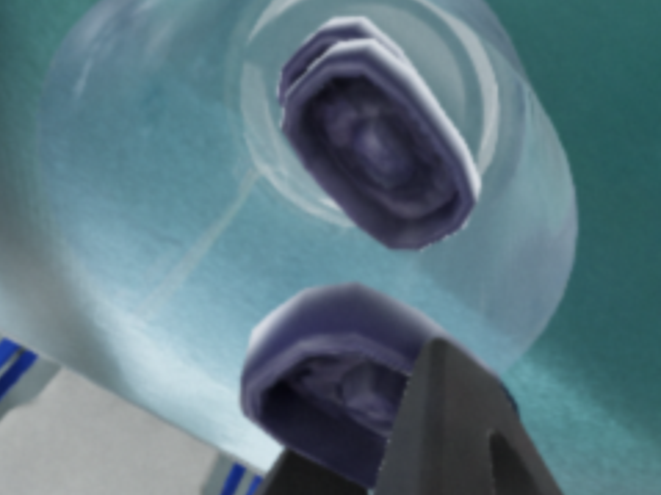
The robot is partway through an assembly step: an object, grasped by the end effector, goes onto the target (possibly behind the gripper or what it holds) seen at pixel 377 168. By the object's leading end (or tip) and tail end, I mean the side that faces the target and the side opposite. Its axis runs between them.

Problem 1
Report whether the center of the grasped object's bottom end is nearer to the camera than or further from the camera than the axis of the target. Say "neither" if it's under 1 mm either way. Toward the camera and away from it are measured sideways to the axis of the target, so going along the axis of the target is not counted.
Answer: further
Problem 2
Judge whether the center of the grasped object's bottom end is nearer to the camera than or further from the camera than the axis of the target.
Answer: further
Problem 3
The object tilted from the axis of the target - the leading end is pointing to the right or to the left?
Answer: left
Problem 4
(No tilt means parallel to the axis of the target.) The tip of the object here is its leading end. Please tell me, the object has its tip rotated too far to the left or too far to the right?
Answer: Too far to the left.
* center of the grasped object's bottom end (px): (388, 374)
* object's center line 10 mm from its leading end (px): (387, 421)
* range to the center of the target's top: 12.4 cm
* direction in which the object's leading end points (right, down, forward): [0.03, -0.69, 0.72]
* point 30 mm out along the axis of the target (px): (340, 246)
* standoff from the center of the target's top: 47.0 mm
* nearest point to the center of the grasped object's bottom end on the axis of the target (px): (312, 308)
